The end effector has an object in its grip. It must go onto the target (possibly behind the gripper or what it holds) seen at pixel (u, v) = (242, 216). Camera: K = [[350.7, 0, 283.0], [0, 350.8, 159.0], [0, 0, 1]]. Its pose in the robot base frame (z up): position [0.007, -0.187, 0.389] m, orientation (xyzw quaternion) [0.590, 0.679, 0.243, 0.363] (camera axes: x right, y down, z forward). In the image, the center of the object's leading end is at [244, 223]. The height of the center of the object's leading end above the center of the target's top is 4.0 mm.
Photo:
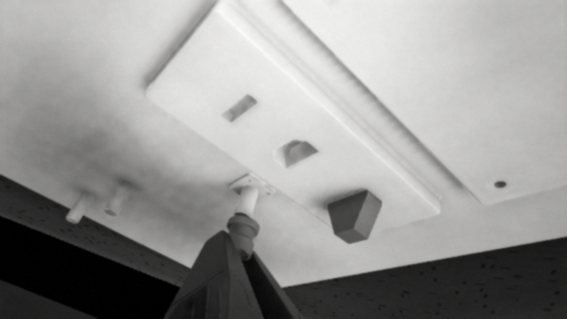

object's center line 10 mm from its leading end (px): [238, 243]
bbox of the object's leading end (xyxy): [228, 214, 260, 232]
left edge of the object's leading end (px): [228, 219]
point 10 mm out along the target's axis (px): [235, 236]
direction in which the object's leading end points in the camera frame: [0.18, -0.75, 0.63]
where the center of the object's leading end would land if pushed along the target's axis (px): [246, 216]
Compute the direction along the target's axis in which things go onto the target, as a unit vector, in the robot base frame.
[0.00, 0.00, -1.00]
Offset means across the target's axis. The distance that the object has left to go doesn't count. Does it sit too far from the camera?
No.
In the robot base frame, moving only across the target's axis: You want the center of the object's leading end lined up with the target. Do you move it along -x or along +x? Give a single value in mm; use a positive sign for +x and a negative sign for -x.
+1.5
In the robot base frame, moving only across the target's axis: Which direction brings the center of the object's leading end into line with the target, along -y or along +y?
-y
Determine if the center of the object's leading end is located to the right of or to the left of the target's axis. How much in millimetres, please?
right, 2.0 mm
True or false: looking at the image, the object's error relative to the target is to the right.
True
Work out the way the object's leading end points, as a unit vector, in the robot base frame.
[0.02, -0.03, -1.00]
